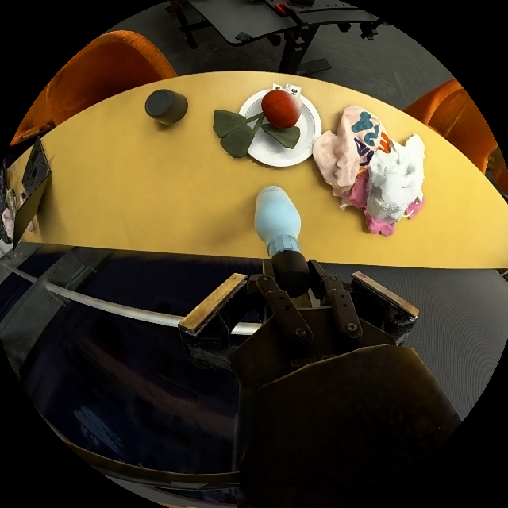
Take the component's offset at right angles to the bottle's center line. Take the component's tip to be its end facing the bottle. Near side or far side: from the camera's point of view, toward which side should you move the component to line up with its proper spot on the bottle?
Near side
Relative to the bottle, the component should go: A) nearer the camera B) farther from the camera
A
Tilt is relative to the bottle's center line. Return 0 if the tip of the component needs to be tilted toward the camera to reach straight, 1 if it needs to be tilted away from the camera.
1
